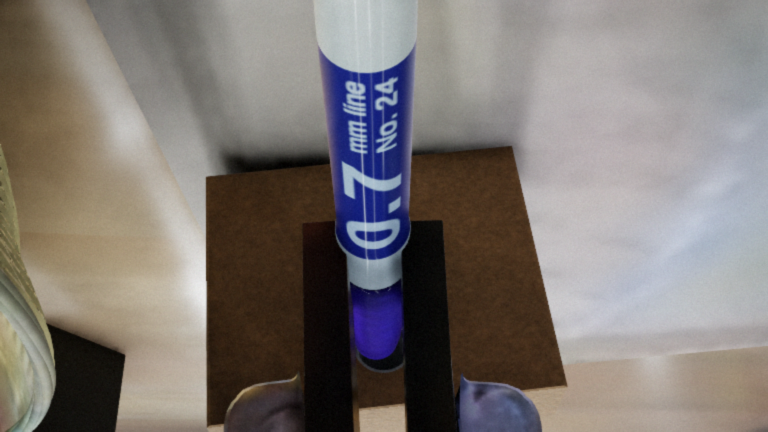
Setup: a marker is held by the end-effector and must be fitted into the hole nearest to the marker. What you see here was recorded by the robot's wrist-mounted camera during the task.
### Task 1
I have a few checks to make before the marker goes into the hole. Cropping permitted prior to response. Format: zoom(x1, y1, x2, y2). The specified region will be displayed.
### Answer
zoom(270, 172, 530, 432)
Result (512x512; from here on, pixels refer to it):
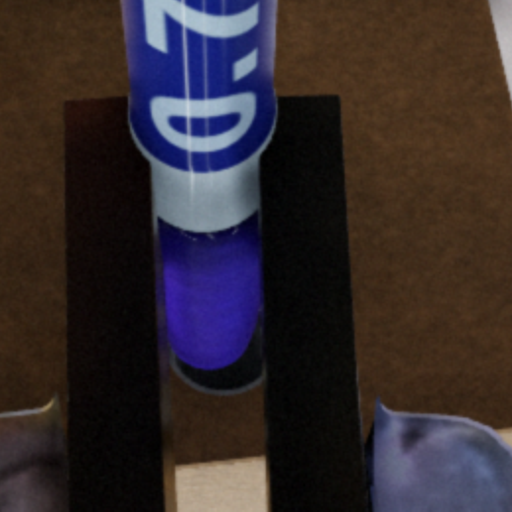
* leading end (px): (209, 328)
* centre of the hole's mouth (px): (223, 339)
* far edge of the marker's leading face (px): (207, 286)
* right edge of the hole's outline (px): (277, 336)
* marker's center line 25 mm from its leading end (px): (206, 246)
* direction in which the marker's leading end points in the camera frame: [0.00, 0.45, 0.90]
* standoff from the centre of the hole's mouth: 18 mm
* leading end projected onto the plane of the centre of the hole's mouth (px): (213, 386)
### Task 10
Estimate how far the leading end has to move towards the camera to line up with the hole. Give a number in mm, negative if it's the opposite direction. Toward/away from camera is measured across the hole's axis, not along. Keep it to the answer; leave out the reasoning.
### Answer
-6
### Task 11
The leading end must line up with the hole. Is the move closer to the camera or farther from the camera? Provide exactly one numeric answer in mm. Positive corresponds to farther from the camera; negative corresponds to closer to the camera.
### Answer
6
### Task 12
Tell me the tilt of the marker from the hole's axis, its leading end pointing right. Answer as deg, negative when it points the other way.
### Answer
-1
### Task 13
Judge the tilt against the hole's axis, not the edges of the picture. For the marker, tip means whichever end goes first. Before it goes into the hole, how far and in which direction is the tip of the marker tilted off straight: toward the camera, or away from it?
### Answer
5° away from the camera
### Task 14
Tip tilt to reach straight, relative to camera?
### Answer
5° toward the camera.
